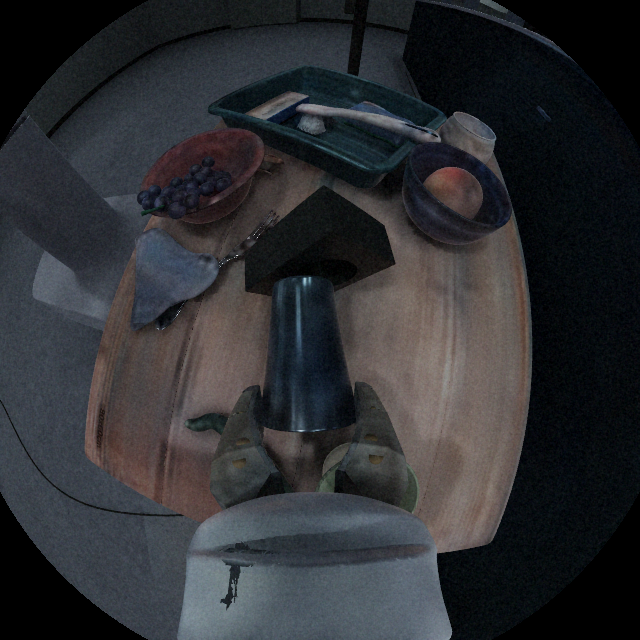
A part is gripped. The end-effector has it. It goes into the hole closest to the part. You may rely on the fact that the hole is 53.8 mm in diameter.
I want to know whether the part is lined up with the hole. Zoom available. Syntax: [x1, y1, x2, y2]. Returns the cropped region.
[130, 200, 400, 470]
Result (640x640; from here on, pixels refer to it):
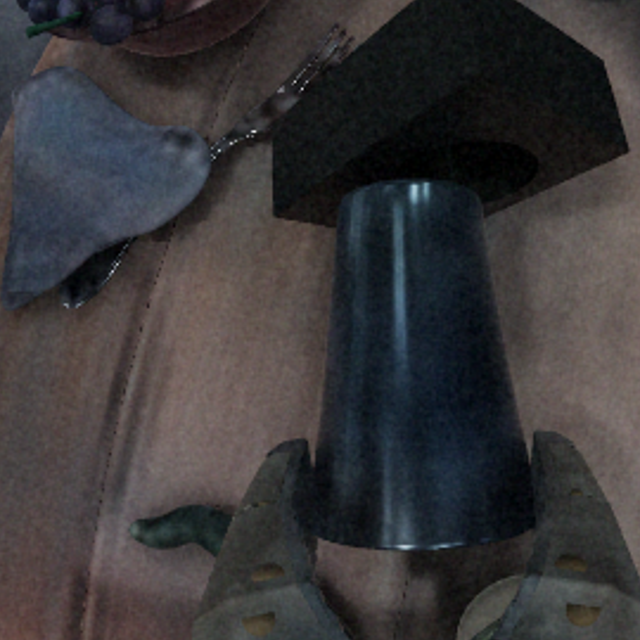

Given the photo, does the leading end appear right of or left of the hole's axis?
Left

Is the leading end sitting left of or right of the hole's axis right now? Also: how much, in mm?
Left, 19.0 mm

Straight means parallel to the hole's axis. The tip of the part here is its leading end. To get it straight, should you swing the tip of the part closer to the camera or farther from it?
farther

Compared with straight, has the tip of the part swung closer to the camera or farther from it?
closer

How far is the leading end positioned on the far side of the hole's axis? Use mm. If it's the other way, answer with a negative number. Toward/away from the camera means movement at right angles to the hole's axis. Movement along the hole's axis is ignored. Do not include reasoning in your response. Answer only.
-2.7
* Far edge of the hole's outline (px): [463, 207]
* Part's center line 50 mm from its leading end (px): [414, 348]
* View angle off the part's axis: 71 degrees
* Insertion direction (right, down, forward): [-0.13, -0.96, 0.25]
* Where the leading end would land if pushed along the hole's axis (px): [408, 182]
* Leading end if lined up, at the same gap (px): [465, 196]
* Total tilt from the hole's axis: 7 degrees
